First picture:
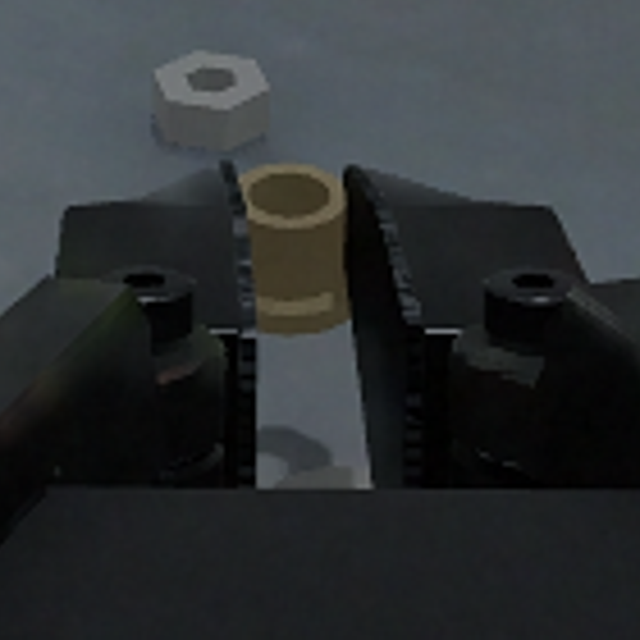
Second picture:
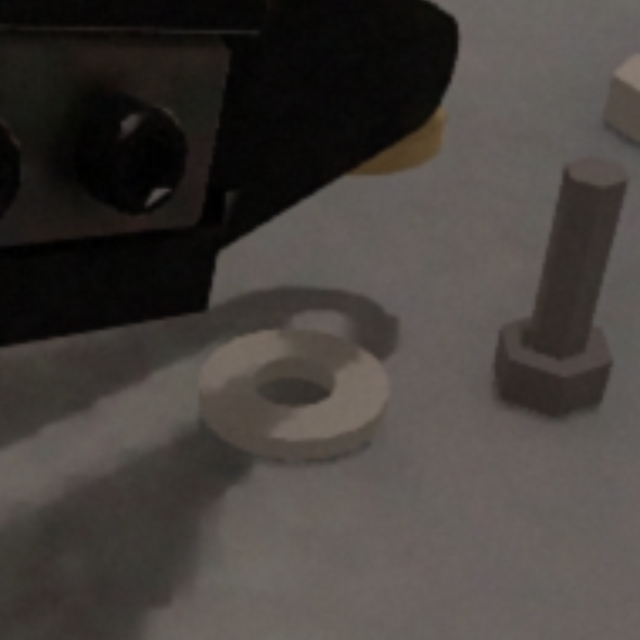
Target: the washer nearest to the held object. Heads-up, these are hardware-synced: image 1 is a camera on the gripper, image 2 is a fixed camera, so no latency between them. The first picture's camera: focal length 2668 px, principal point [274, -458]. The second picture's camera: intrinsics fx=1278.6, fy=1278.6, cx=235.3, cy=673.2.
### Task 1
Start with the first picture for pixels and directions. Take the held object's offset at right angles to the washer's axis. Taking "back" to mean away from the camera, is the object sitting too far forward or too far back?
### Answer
too far back
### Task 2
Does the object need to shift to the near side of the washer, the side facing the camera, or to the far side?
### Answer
near
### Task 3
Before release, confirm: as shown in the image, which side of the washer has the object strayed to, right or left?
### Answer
Left
